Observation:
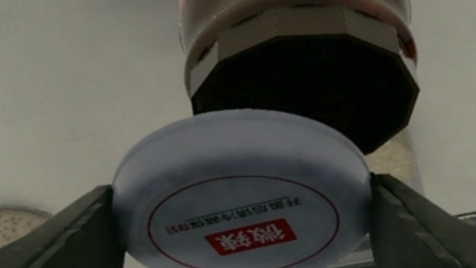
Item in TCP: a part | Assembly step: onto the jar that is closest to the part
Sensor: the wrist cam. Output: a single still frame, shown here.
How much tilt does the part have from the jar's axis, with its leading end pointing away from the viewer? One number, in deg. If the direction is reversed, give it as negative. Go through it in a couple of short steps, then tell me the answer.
Leading end at [242, 192]
10 mm back along its center line: [244, 227]
If it were straight, that would be at [244, 229]
The difference has a component of 1.4 px toward the viewer
At about 1.89 px/mm, that's 1.4 / 1.89 = 0.7 mm
Its rear end leans asin(0.7 / 10) = 4° that way, so its leading end points away from the viewer
Final answer: +4
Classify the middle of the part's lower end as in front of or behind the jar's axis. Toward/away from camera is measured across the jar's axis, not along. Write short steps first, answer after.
Leading end at [242, 192], jar at [304, 113]
Gap along the axis ≈ 14.6 mm
Pushed straight on, it lands at [241, 143]
Its miss has a component of 25.7 px away from the viewer
Scale that way ≈ 2.29 px/mm
Offset = 25.7 / 2.29 = 11.2 mm
Final answer: Behind
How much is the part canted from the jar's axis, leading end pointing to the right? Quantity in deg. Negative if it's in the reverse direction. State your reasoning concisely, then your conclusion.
Leading end at [242, 192]
10 mm back along its center line: [244, 227]
If it were straight, that would be at [244, 229]
The difference has a component of 0.1 px to the right
At about 4.21 px/mm, that's 0.1 / 4.21 = 0.0 mm
Its rear end leans asin(0.0 / 10) = 0° that way
Final answer: 0
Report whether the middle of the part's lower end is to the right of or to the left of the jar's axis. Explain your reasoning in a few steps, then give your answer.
Leading end at [242, 192], jar at [304, 113]
Gap along the axis ≈ 14.6 mm
Pushed straight on, it lands at [241, 143]
Its miss has a component of 65.2 px to the left
Scale that way ≈ 3.96 px/mm
Offset = 65.2 / 3.96 = 16.5 mm
Final answer: Left
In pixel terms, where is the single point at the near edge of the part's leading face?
[230, 108]
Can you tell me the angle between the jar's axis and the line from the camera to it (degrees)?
53°
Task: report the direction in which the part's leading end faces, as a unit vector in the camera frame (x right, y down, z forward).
[-0.05, -0.79, 0.62]
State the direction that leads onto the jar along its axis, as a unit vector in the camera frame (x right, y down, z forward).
[-0.06, -0.83, 0.56]
